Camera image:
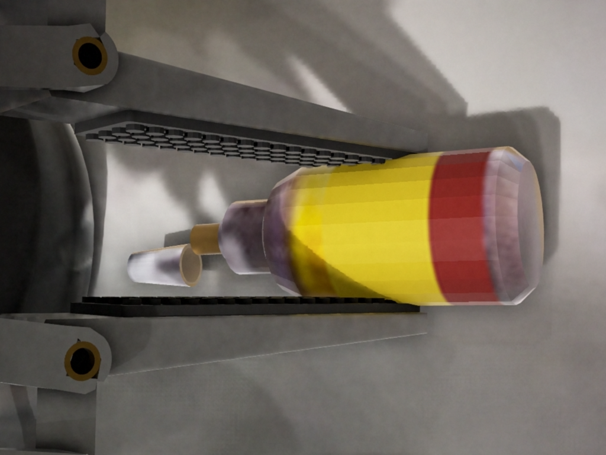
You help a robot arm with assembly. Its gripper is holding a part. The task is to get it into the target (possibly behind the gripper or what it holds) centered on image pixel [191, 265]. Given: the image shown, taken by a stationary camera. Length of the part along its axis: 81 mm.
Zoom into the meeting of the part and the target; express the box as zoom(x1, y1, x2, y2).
zoom(150, 130, 330, 310)
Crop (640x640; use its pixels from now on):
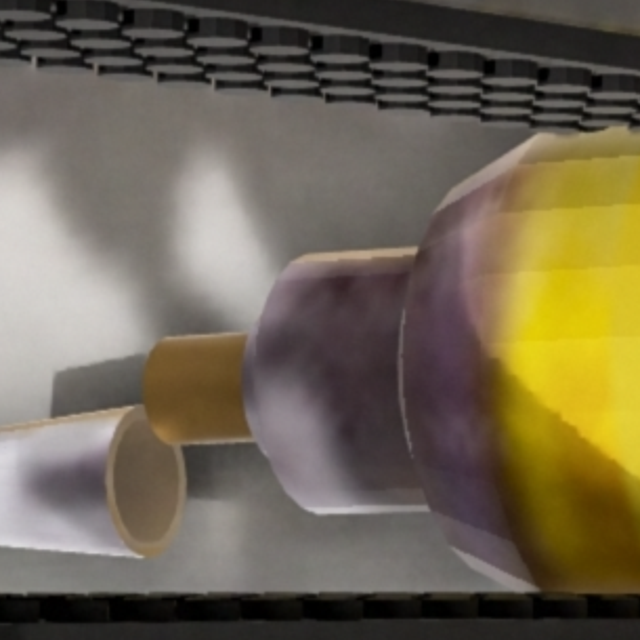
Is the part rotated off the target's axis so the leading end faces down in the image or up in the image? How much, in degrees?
0 deg
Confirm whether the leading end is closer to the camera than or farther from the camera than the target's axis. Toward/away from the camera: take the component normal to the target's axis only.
Closer
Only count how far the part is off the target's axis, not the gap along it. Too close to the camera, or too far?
Too close.
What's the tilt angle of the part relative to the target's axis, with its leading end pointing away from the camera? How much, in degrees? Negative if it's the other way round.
1
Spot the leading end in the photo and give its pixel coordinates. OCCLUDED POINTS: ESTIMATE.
[171, 391]
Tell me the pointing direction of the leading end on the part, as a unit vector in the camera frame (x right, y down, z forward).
[-0.90, 0.04, 0.43]
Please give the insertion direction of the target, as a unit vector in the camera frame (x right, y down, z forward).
[-0.91, 0.05, 0.41]
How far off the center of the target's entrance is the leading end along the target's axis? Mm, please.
3.9 mm
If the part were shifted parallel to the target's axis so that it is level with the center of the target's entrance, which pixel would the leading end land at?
[122, 393]
